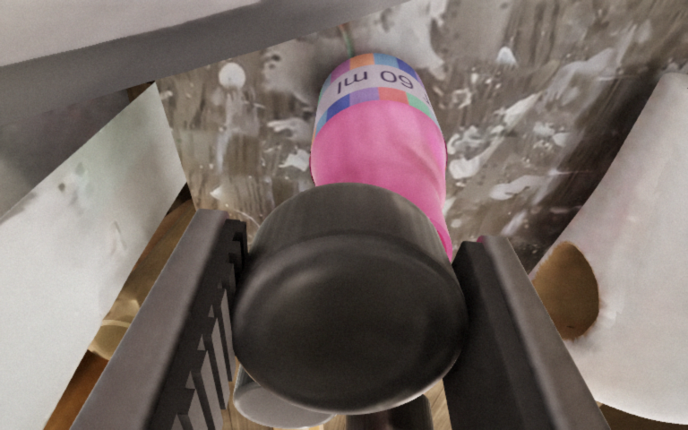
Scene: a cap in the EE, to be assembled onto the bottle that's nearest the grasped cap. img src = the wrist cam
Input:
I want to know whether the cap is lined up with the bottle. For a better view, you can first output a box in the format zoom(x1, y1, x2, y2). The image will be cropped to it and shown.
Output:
zoom(190, 50, 570, 430)
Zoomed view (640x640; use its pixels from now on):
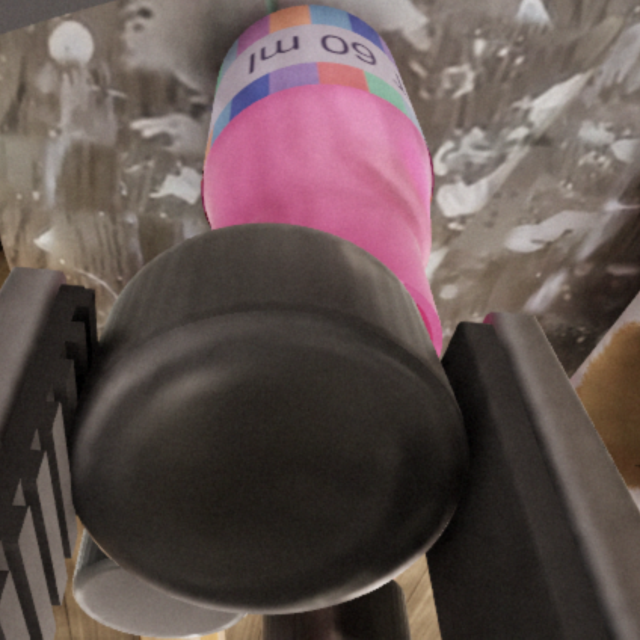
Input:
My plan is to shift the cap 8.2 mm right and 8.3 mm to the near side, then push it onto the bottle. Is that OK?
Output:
Not yet. That move goes the wrong way. Tilt the cap's back end 2 degrees left and 12 degrees to the far side, pivoting on its leading end. Shift the cap 8.2 mm right and 8.3 mm to the far side. Then guide it straight on.
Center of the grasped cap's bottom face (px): [264, 371]
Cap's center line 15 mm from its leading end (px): [267, 471]
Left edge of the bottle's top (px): [223, 355]
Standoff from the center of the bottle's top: 10.6 mm
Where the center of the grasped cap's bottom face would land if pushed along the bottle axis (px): [265, 306]
